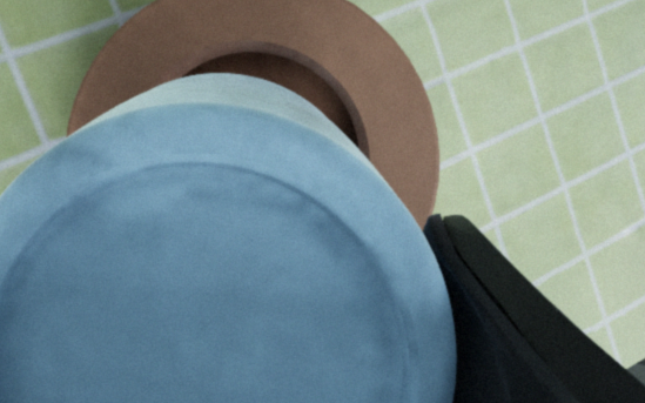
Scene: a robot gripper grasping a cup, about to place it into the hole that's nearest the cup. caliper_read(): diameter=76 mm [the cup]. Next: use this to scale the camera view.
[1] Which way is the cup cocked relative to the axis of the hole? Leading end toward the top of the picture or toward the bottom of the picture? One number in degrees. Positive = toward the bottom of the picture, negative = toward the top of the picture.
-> -2

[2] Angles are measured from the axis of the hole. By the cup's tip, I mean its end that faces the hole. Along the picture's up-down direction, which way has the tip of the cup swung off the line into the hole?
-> Upward

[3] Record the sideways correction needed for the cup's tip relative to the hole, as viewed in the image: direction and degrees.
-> Right, 5°

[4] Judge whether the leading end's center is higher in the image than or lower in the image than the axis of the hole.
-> lower

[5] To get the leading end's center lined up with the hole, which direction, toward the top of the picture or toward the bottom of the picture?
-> up
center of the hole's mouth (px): [243, 163]
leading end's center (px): [218, 223]
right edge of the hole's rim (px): [369, 164]
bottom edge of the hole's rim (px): [242, 285]
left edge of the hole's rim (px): [124, 162]
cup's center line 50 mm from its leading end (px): [207, 281]
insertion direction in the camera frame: [0.14, -0.04, 0.99]
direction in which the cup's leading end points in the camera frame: [0.05, -0.07, 1.00]
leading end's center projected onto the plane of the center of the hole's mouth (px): [231, 205]
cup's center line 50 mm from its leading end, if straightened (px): [181, 271]
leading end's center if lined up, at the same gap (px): [232, 170]
